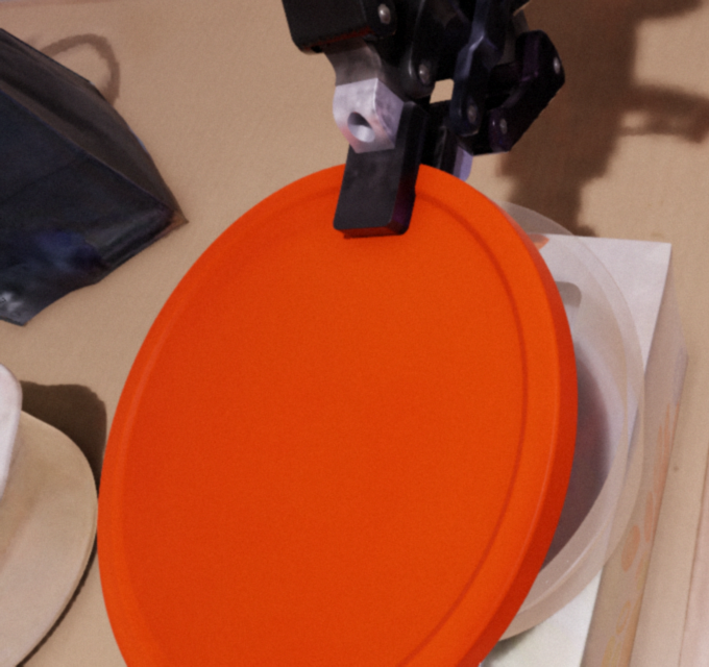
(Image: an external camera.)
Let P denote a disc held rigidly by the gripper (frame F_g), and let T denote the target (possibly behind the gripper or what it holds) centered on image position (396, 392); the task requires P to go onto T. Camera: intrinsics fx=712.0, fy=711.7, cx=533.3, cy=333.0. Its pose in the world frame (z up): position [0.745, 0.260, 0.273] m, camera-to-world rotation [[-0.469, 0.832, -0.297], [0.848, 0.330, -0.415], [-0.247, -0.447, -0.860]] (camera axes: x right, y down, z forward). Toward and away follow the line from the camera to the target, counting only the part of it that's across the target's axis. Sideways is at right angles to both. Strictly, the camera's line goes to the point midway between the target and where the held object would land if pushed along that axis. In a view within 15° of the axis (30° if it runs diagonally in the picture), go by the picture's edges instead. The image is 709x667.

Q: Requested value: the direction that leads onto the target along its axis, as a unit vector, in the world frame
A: [0.00, 0.00, -1.00]
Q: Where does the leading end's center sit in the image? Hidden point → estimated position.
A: [316, 429]
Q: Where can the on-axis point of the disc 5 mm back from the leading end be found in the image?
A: [303, 425]
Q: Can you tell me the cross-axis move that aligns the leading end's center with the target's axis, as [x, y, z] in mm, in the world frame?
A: [-22.0, 3.1, 0.0]
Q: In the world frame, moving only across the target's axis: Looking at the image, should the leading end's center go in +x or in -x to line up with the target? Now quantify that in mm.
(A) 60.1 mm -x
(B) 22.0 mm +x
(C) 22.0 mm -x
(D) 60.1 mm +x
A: C
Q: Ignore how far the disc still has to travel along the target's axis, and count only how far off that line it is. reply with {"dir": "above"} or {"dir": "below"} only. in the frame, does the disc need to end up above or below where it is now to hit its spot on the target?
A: {"dir": "above"}
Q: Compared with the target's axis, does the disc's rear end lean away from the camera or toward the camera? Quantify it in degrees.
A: away, 6.5°
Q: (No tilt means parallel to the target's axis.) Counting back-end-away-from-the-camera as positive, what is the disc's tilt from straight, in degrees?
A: 6.5 degrees
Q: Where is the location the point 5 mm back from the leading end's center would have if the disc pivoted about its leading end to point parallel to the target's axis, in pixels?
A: [306, 422]
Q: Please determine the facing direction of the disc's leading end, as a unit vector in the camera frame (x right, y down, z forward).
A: [0.46, 0.31, 0.83]
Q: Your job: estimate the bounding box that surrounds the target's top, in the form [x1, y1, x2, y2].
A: [179, 194, 640, 661]
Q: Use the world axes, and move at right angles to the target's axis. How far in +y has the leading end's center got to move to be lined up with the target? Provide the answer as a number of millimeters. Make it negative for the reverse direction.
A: 3.1
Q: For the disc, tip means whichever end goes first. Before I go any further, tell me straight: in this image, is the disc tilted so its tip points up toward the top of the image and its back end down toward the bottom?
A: Yes
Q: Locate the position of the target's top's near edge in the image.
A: [594, 536]
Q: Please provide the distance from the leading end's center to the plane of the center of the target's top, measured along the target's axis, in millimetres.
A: 20.2 mm
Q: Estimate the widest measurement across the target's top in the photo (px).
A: 505 px
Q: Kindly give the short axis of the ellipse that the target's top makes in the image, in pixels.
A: 419 px
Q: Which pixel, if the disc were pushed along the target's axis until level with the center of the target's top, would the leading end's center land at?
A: [350, 451]
